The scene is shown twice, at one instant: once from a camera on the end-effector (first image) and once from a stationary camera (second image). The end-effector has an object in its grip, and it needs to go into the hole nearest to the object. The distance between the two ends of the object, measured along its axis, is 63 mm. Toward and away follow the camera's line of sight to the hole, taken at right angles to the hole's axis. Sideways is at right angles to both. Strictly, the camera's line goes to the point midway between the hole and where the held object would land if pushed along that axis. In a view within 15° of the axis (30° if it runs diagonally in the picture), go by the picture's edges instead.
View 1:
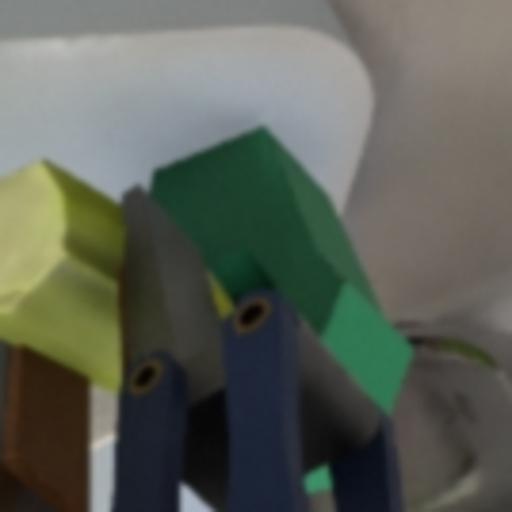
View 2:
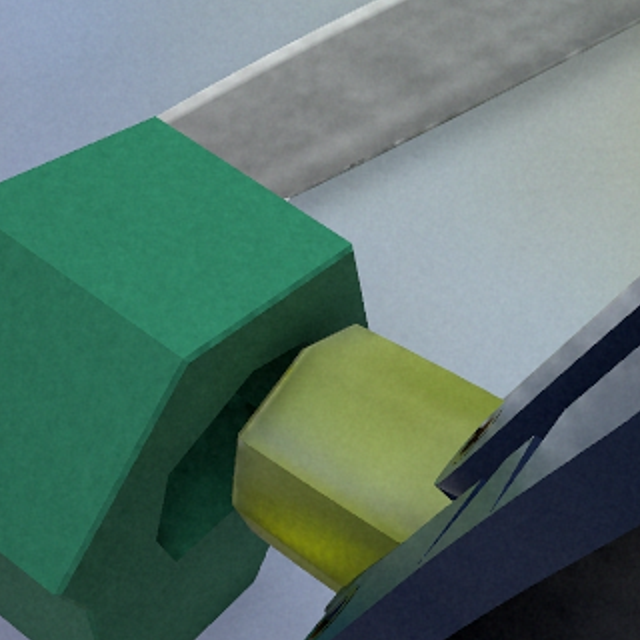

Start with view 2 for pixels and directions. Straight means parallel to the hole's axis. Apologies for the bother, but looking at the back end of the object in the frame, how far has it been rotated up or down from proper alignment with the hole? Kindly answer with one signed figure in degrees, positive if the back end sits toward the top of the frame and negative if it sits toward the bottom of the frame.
+2.2°
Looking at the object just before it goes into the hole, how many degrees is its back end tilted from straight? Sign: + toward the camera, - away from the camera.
+6.1°
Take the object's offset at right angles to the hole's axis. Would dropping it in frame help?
Yes
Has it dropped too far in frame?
No
